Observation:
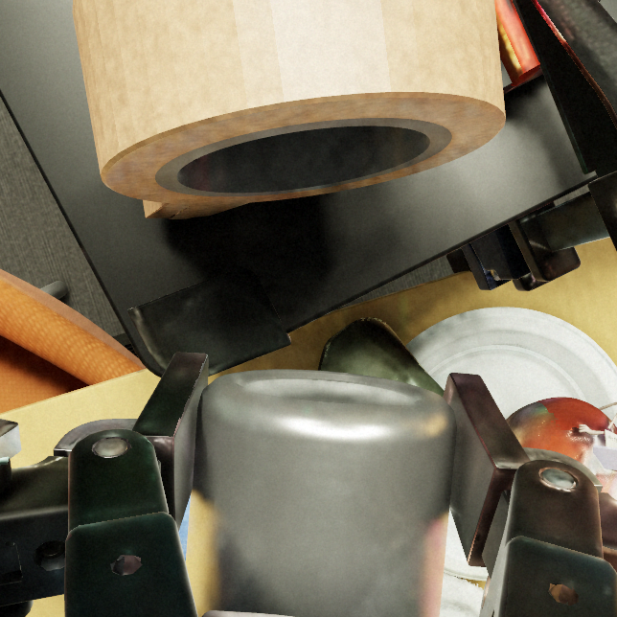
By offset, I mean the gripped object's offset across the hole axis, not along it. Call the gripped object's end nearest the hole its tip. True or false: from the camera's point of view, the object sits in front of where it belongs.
True
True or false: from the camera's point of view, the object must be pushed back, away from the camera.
True
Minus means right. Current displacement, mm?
0.9 mm
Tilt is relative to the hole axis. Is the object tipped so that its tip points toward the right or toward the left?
Its tip points toward the right.
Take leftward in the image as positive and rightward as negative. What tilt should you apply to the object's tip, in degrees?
12°
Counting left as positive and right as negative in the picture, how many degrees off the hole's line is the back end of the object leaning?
12°
